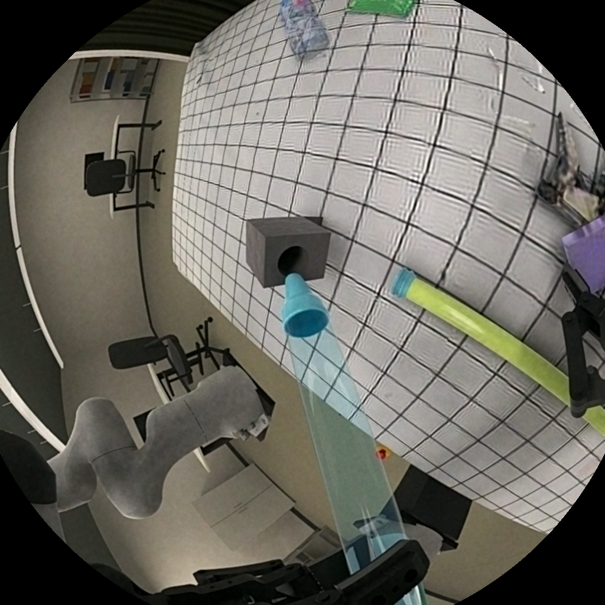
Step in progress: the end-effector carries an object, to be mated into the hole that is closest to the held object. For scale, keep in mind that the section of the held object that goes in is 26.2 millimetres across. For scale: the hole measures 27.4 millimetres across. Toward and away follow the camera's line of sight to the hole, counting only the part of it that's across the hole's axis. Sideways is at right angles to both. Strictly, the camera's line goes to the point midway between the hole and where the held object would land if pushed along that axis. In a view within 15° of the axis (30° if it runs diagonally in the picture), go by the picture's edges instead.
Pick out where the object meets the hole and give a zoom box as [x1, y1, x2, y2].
[190, 230, 390, 430]
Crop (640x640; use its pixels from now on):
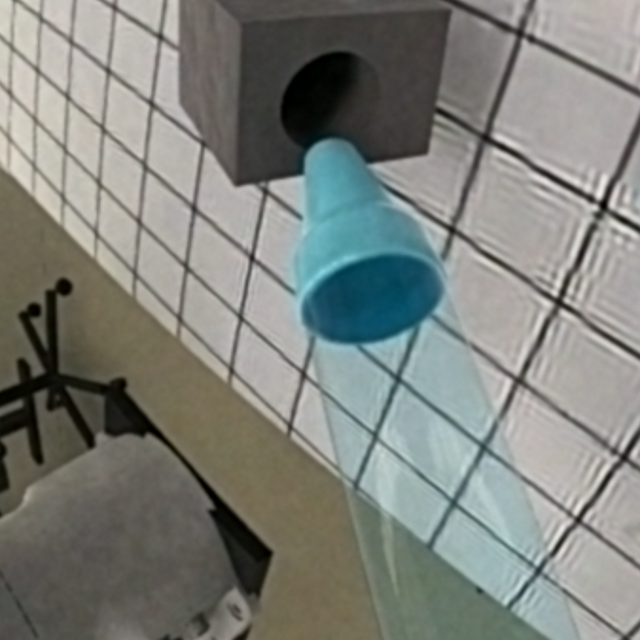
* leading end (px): (329, 156)

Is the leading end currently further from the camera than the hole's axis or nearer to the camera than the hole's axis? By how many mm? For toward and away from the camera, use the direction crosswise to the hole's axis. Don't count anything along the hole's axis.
4.9 mm further

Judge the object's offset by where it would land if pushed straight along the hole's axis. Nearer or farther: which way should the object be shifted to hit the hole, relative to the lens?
Nearer
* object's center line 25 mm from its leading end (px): (352, 229)

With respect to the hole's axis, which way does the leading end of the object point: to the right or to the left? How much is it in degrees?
17° right

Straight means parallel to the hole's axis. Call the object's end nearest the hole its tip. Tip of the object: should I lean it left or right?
Left.
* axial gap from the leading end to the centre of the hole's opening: 8.6 mm
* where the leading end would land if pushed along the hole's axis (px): (315, 140)
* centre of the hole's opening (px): (331, 102)

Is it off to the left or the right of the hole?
left
